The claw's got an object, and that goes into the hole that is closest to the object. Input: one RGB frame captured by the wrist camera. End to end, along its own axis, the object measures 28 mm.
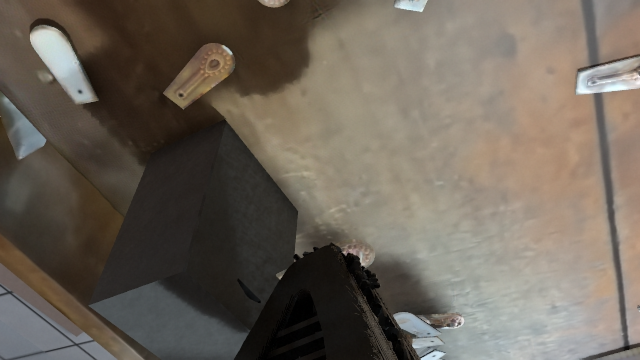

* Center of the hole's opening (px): [248, 293]
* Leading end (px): [285, 283]
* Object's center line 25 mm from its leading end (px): [362, 252]
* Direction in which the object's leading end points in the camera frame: [-0.84, 0.40, 0.38]
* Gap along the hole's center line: 0.013 m
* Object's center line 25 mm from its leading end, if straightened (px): [365, 256]
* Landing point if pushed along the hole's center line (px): [245, 295]
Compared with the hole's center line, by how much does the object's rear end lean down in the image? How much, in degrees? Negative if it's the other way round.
-3
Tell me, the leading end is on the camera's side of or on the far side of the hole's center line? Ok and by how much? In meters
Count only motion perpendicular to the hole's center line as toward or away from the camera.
Camera's side, 0.002 m
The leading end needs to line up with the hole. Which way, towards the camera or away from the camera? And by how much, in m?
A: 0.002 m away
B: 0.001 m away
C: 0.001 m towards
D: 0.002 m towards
A
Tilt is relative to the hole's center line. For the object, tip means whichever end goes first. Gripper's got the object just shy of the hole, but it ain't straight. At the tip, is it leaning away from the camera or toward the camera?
Away
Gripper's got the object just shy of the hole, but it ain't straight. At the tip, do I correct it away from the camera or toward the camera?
Toward
